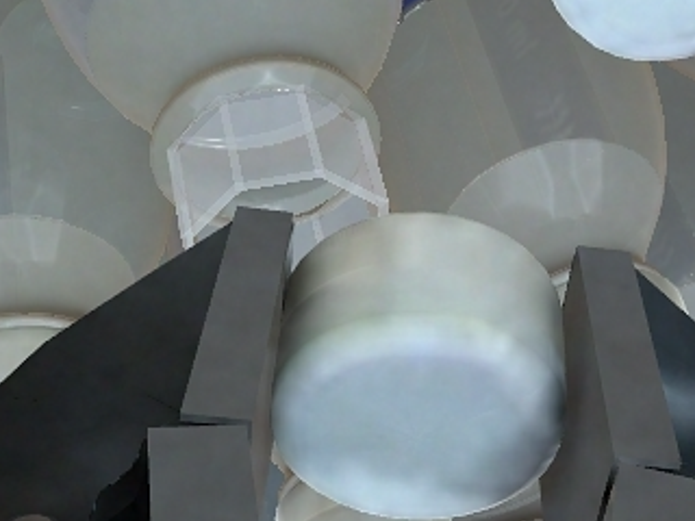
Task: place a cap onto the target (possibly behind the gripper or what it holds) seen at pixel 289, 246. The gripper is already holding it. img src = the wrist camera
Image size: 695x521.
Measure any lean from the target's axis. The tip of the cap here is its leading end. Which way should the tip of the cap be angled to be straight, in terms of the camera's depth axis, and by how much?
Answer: Toward the camera, 11°
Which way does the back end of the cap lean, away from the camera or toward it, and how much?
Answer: Toward the camera, 11 degrees.
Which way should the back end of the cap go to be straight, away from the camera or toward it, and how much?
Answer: Away from the camera, 11 degrees.
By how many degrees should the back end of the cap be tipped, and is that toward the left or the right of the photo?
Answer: 13°, toward the right.
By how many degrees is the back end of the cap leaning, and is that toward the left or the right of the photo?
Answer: 13°, toward the left.
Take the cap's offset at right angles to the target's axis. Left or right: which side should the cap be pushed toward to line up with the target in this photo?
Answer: left
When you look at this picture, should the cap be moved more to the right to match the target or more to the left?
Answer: left
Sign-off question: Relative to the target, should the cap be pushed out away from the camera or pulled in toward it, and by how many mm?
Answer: Out away from the camera, 1.9 mm
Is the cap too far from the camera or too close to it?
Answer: Too close to the camera, by 1.9 mm.
